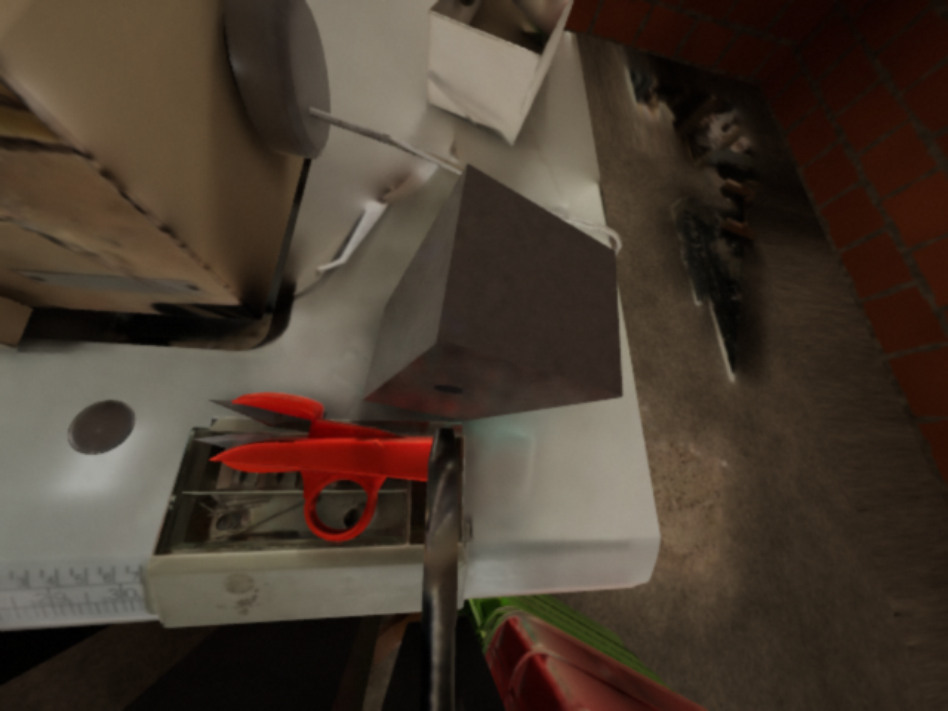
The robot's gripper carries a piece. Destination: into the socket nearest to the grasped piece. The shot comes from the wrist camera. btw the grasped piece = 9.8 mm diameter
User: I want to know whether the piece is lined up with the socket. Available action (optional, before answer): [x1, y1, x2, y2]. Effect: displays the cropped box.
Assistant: [340, 300, 590, 550]
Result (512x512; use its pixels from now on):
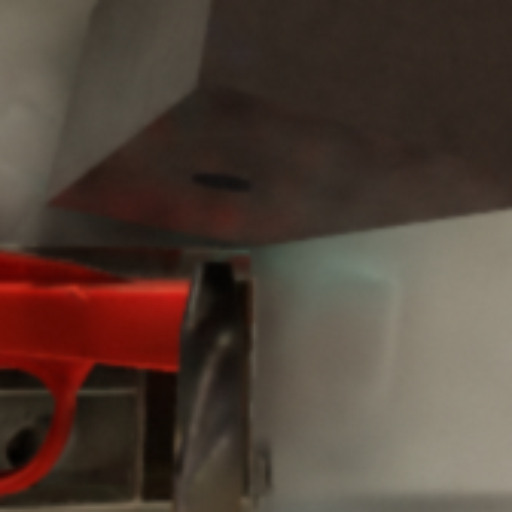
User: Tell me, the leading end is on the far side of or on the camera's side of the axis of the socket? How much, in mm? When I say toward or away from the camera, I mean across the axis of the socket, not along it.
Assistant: Hard to tell from this view: probably between 4 mm to the camera's side and 6 mm to the far side. I'd look again from closer, or from another side.
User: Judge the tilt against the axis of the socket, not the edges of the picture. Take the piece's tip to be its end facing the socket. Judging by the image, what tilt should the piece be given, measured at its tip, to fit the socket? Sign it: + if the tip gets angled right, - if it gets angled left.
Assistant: 7°
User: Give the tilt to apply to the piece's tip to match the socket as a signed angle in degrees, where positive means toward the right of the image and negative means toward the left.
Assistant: +7°
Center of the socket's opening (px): [223, 182]
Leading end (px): [213, 264]
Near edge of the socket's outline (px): [224, 174]
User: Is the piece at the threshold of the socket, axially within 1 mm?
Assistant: No
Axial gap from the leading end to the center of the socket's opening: 13 mm
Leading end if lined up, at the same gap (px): [211, 262]
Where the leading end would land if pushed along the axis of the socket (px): [225, 185]
